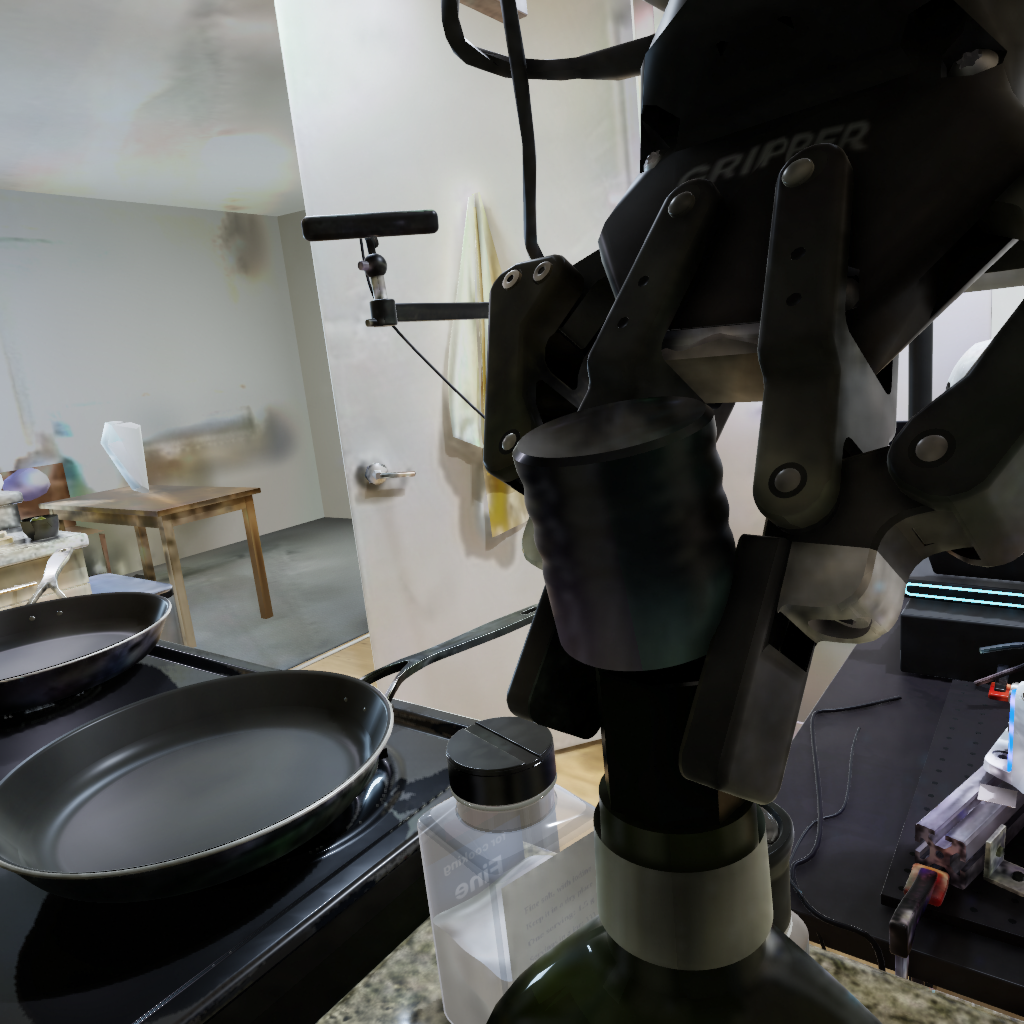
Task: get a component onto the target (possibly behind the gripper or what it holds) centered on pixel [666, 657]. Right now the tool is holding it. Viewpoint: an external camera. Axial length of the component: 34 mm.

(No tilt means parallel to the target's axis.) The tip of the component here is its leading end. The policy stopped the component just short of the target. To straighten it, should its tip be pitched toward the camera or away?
Its tip should be pitched toward the camera.
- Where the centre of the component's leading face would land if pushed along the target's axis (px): [653, 667]
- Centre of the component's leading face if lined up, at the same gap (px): [662, 610]

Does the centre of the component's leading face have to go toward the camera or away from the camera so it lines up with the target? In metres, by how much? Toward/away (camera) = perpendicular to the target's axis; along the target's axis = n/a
Away, 0.0040 m

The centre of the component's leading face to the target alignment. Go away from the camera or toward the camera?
Away
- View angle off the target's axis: 67.2 degrees
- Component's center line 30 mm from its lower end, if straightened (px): [636, 440]
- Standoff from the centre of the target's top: 0.0087 m
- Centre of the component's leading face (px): [649, 618]

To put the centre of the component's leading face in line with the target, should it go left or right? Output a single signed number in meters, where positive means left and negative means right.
-0.0023
